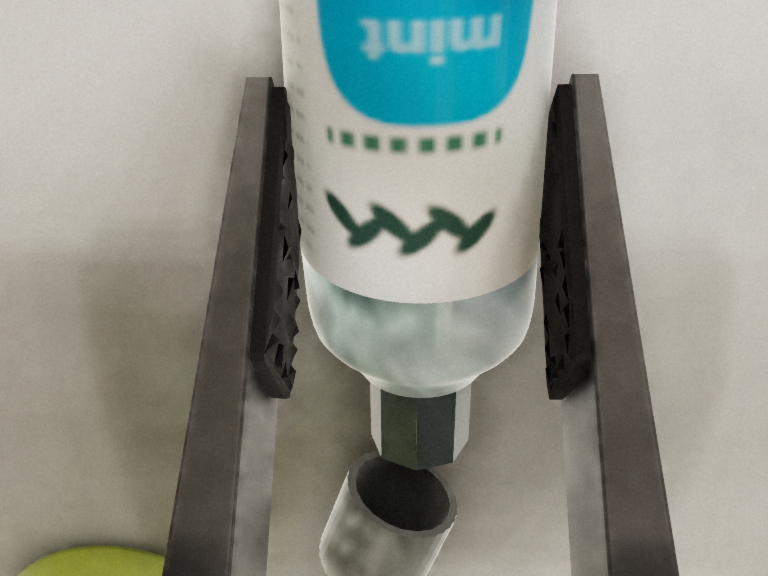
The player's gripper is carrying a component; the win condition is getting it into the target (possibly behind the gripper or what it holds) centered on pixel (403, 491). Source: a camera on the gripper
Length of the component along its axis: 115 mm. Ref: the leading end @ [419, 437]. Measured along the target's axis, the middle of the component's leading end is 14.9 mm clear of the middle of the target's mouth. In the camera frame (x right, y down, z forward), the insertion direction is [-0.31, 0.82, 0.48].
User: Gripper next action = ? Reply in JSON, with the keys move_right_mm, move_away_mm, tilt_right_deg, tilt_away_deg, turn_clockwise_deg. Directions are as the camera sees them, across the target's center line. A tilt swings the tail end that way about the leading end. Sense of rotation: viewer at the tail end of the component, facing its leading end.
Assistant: {"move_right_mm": 1.6, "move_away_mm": 0.1, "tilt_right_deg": 18, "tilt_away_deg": 6, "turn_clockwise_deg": 0}
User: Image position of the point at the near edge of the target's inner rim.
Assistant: [388, 524]
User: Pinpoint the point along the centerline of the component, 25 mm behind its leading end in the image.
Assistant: [419, 334]
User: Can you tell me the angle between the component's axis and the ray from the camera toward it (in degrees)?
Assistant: 49
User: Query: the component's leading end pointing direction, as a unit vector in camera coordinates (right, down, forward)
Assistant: [0.02, 0.86, 0.50]
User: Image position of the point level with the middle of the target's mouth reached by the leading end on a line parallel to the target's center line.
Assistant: [396, 488]
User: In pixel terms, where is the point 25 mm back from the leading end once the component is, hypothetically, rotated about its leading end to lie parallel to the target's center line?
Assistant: [463, 340]
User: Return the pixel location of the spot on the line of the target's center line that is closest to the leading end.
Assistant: [426, 440]
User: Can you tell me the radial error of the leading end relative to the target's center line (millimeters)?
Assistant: 1.6
